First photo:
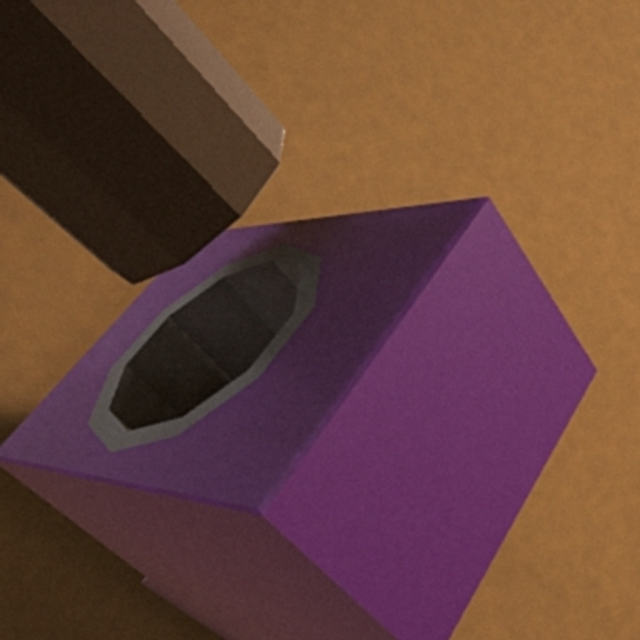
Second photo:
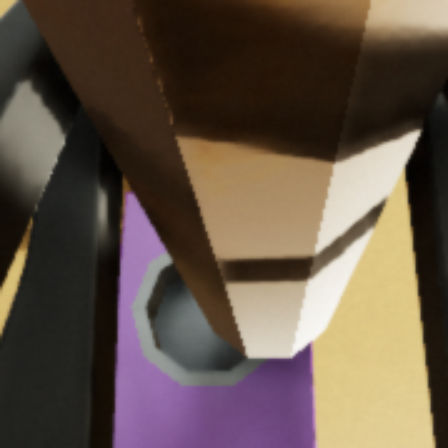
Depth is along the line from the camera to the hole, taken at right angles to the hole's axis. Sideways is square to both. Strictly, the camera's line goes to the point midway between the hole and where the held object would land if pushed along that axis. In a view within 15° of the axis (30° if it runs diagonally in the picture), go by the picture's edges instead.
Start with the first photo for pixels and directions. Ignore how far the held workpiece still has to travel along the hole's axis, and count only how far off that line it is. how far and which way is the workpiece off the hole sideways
14.2 mm right
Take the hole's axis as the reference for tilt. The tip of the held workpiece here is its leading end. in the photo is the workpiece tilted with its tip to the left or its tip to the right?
right
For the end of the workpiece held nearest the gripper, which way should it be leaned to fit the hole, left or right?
right
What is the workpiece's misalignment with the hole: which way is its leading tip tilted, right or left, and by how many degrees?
Right, 4 degrees
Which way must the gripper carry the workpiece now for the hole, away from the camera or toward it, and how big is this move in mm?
Toward the camera, 7.8 mm.
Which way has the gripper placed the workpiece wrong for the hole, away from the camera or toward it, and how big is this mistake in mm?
Away from the camera, 7.8 mm.
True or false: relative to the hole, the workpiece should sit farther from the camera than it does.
False
